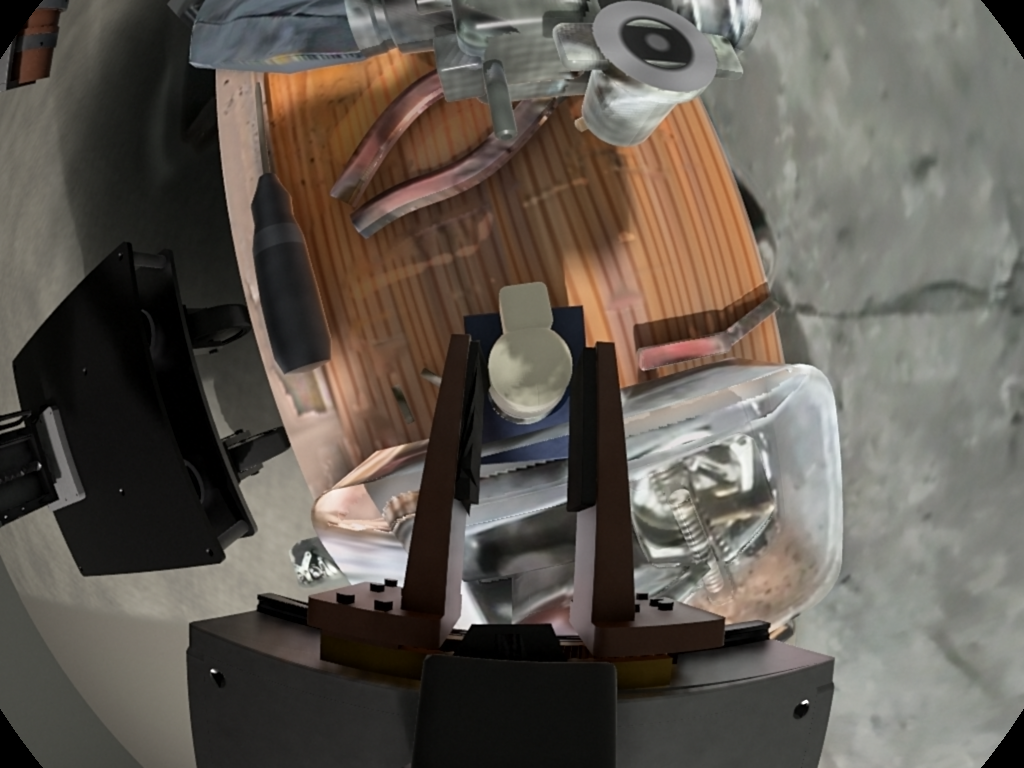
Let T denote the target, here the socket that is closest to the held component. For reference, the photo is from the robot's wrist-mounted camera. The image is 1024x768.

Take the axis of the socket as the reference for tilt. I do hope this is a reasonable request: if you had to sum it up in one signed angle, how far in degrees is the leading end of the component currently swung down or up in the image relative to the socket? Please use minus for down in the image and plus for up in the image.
-17°
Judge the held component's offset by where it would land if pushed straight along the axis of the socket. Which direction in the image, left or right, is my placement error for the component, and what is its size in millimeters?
Left, 4.0 mm
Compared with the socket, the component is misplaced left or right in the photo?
Left
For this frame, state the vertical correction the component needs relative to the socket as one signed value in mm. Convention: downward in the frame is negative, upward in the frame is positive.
+1.1 mm
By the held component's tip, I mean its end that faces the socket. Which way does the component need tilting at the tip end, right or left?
Right
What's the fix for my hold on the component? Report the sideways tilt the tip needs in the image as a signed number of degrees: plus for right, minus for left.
2°
